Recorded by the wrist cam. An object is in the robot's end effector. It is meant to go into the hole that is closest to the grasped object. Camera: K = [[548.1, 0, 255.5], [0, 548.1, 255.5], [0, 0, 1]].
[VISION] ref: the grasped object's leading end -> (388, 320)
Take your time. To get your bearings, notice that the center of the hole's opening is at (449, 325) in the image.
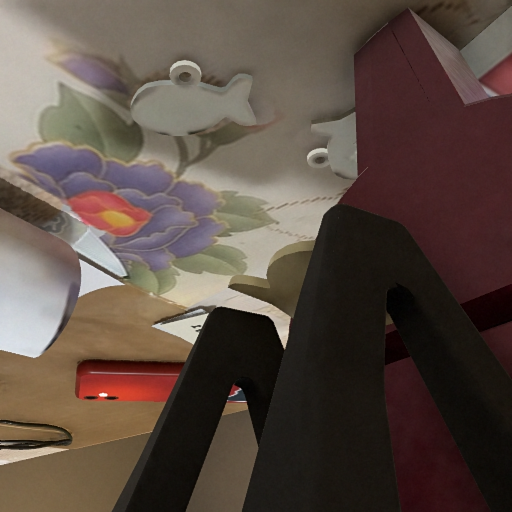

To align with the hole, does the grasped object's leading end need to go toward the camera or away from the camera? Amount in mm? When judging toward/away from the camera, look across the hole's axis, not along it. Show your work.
Leading end at (388, 320), hole at (449, 325)
Gap along the axis ≈ 11.3 mm
Pushed straight in, it lands at (422, 330)
Its miss has a component of 24.8 px away from the camera
Scale that way ≈ 4.06 px/mm
Offset = 24.8 / 4.06 = 6.1 mm
So: 6.1 mm toward
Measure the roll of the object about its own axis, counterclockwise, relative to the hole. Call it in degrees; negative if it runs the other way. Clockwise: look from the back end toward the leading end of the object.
-14
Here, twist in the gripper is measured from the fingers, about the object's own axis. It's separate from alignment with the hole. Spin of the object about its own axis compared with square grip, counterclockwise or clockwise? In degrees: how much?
13° clockwise
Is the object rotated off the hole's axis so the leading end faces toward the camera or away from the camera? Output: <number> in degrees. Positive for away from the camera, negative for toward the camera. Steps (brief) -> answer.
Leading end at (388, 320)
30 mm back along its center line: (267, 259)
If it were straight, that would be at (277, 287)
The difference has a component of 22.9 px away from the camera
At about 3.36 px/mm, that's 22.9 / 3.36 = 6.8 mm
Its back end leans asin(6.8 / 30) = 13° that way, so its leading end points toward the camera
So: -13
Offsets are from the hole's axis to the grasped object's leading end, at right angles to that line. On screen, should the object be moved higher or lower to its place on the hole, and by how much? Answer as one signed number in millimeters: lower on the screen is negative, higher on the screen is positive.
+2.8 mm
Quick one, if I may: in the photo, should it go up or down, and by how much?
Up, 2.8 mm
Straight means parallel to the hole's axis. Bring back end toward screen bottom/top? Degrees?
Toward screen bottom, 8°
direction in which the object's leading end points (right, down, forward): [0.83, 0.42, 0.36]
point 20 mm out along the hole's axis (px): (387, 305)
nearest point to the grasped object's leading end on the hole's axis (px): (416, 314)
